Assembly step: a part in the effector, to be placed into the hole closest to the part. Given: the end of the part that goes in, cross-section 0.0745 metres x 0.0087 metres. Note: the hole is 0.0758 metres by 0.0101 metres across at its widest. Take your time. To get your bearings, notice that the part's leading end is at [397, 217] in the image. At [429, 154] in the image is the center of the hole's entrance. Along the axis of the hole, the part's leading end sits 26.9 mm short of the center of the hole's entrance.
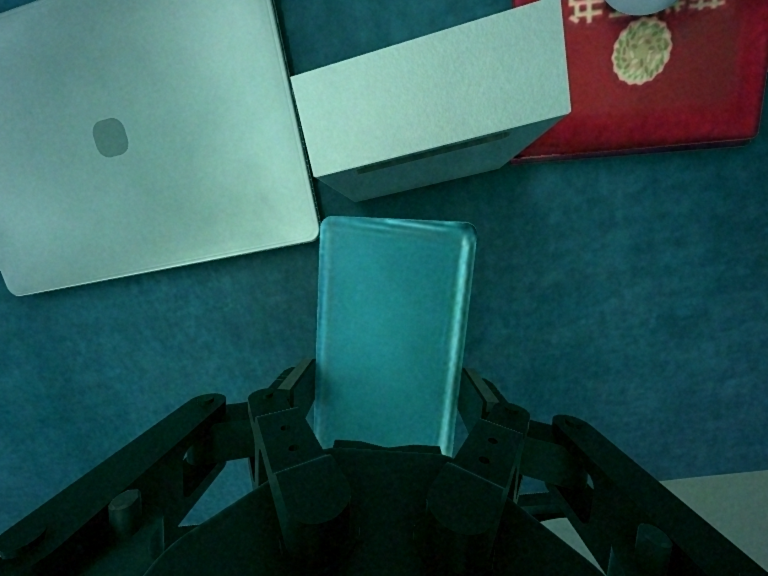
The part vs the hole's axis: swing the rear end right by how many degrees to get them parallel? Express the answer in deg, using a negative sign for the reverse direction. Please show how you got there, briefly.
Leading end at [397, 217]
50 mm back along its center line: [393, 321]
If it were straight, that would be at [416, 319]
The difference has a component of 23.3 px left
At about 2.01 px/mm, that's 23.3 / 2.01 = 11.6 mm
Its rear end leans asin(11.6 / 50) = 13° that way, so its leading end points right
Final answer: +13
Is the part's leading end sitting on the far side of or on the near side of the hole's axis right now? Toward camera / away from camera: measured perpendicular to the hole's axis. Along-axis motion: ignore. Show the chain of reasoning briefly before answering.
Leading end at [397, 217], hole at [429, 154]
Gap along the axis ≈ 26.9 mm
Pushed straight in, it lands at [385, 157]
Its miss has a component of 7.5 px to the near side
Scale that way ≈ 0.61 px/mm
Offset = 7.5 / 0.61 = 12.3 mm
Final answer: near side
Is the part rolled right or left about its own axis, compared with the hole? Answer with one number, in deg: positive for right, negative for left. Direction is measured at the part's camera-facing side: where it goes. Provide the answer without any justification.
+5
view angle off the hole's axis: 76 degrees
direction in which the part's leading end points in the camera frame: [0.03, -0.99, -0.17]
